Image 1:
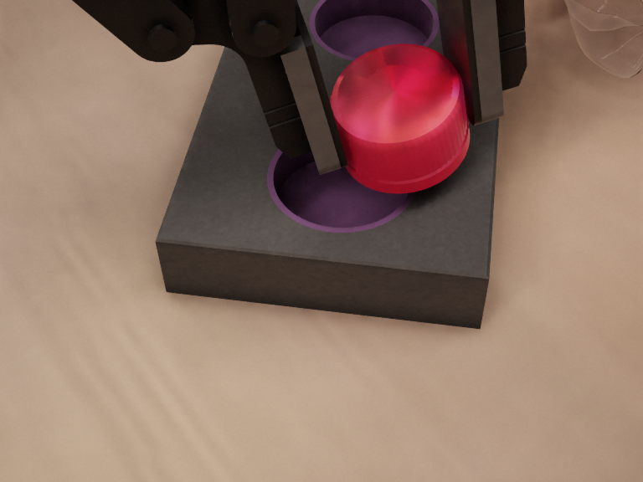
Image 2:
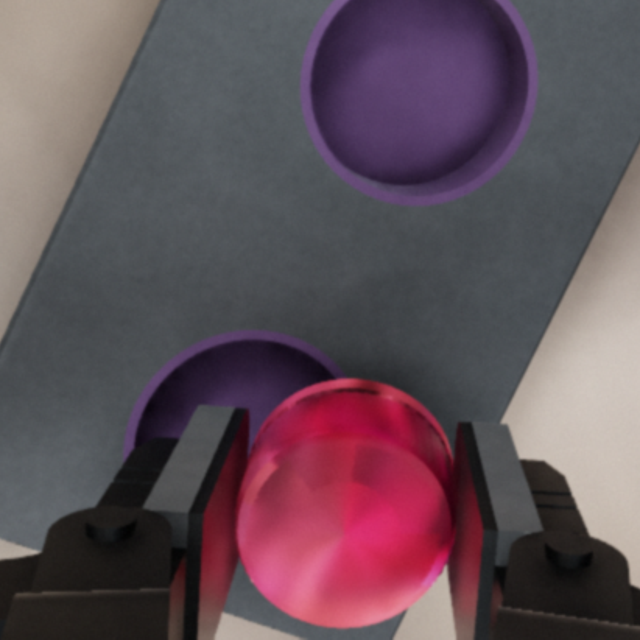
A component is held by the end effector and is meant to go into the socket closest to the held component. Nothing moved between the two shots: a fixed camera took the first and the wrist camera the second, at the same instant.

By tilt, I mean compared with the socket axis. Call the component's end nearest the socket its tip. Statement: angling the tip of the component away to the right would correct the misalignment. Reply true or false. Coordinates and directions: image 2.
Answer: false
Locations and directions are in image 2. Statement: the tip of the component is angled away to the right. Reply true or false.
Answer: true
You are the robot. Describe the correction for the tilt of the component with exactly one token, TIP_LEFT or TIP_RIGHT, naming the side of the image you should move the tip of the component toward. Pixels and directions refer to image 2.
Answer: TIP_LEFT
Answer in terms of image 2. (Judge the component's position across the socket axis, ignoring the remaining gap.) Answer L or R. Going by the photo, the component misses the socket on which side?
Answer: R
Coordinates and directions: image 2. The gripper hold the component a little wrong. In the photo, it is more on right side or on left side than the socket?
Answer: Right side
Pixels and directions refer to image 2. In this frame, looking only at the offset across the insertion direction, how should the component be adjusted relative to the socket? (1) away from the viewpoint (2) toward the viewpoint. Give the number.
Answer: 2
